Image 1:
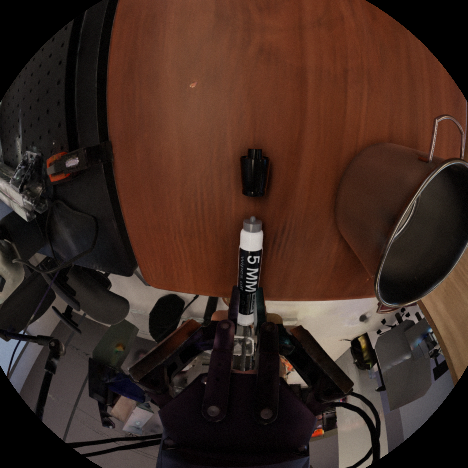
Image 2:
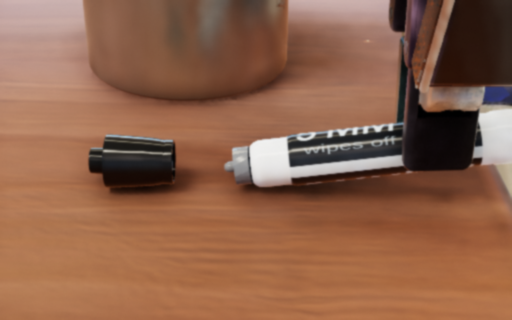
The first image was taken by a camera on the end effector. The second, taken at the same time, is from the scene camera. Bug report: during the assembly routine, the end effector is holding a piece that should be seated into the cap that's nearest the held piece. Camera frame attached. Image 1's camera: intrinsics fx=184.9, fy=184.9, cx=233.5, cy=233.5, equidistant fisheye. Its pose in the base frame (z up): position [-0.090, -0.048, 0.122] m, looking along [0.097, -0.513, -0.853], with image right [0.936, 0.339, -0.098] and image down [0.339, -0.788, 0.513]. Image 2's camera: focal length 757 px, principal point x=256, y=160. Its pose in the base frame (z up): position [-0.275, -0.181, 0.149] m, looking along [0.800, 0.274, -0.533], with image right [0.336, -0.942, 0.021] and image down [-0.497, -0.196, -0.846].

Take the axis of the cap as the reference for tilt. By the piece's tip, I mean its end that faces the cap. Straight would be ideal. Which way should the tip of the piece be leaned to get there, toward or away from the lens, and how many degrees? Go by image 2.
Toward the lens, 6°
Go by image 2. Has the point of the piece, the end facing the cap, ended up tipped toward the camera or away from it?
Away from it
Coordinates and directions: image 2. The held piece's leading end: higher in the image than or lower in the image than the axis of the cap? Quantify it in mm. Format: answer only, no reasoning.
Lower, 1.7 mm
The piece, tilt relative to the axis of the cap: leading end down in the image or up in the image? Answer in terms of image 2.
Down
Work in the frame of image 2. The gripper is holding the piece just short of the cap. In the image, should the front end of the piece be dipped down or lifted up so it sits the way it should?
up
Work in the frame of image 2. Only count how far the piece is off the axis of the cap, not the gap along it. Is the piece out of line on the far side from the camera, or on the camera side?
On the far side from the camera, 1.3 mm.
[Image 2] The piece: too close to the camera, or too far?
Too far
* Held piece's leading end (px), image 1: x=253, y=216
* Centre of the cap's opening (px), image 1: x=253, y=193
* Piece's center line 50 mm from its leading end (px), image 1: x=248, y=276
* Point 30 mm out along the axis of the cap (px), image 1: x=252, y=233
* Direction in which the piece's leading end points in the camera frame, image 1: [0.02, -0.92, -0.38]
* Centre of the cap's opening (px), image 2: x=173, y=161
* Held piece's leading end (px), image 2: x=224, y=167
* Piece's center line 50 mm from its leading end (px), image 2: x=368, y=151
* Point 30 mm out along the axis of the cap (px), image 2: x=260, y=163
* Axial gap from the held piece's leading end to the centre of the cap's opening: 17.3 mm
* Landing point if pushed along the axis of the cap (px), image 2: x=174, y=166
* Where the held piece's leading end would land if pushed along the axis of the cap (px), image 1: x=254, y=192
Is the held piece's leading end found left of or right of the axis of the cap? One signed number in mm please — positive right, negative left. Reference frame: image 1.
0.1
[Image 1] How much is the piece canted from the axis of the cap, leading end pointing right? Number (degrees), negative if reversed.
1
